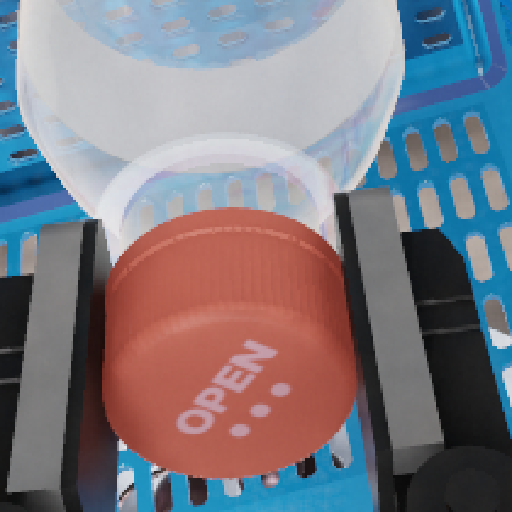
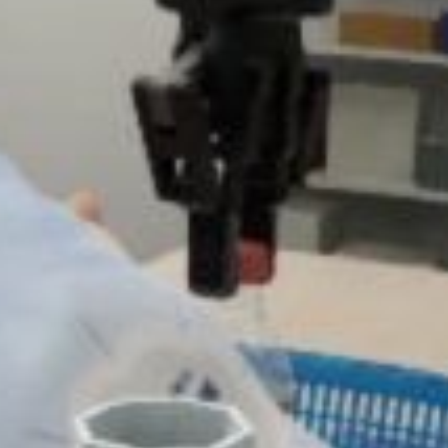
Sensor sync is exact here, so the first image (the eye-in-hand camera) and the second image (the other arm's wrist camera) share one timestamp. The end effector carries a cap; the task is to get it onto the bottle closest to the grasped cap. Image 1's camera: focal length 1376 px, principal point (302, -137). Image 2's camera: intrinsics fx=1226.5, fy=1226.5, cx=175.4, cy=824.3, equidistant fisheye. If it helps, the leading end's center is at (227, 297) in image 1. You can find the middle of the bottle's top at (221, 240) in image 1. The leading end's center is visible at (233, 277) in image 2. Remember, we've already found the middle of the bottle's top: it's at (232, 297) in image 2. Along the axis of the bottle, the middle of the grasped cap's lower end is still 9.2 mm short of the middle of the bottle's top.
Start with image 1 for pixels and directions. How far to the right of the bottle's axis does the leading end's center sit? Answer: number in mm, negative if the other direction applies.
0
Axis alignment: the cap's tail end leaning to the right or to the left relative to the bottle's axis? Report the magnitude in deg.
left, 1°
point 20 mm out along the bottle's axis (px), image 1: (228, 369)
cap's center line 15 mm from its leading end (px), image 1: (231, 402)
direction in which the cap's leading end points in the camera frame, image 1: [-0.08, -0.49, 0.87]
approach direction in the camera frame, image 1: [-0.09, -0.48, 0.87]
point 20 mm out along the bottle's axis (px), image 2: (233, 254)
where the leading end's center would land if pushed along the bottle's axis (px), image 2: (233, 297)
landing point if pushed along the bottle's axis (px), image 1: (224, 241)
